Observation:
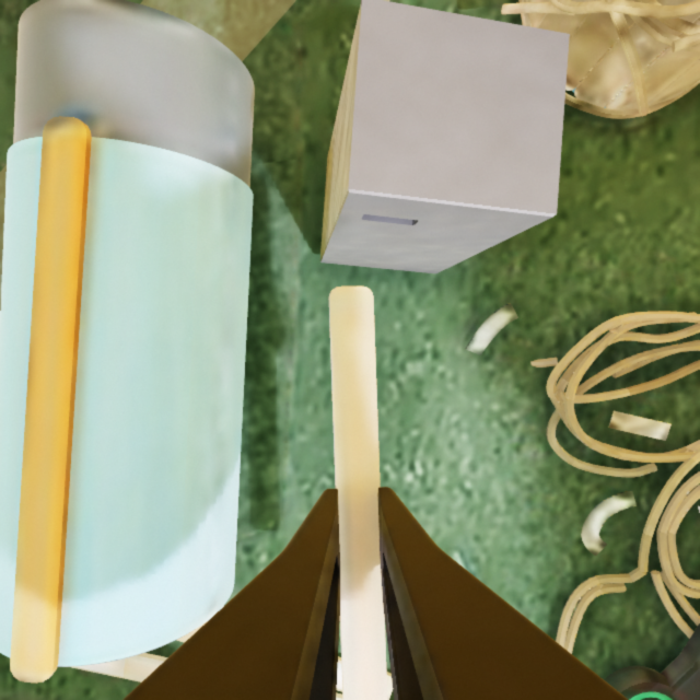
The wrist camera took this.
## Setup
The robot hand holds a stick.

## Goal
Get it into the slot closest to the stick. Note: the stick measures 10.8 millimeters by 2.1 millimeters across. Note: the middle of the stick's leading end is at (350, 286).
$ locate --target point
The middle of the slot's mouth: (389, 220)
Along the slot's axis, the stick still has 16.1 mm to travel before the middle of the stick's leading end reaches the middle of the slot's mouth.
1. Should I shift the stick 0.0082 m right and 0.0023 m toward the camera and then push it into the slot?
No. Tilt the stick's tail end 6 degrees left, pivoting on its leading end. Then make that move, and guide it straight in.
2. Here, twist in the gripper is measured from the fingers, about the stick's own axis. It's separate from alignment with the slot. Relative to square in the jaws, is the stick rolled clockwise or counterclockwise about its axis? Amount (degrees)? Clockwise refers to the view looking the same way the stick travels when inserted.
Clockwise, 8 degrees
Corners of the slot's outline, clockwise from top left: (363, 214), (419, 220), (414, 225), (360, 219)
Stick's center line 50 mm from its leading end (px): (357, 492)
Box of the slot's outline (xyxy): [360, 214, 419, 225]
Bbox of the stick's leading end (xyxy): [329, 285, 372, 287]
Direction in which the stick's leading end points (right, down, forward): [-0.03, -1.00, 0.00]
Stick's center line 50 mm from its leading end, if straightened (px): (335, 492)
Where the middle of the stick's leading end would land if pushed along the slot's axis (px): (355, 220)
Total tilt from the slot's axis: 6 degrees
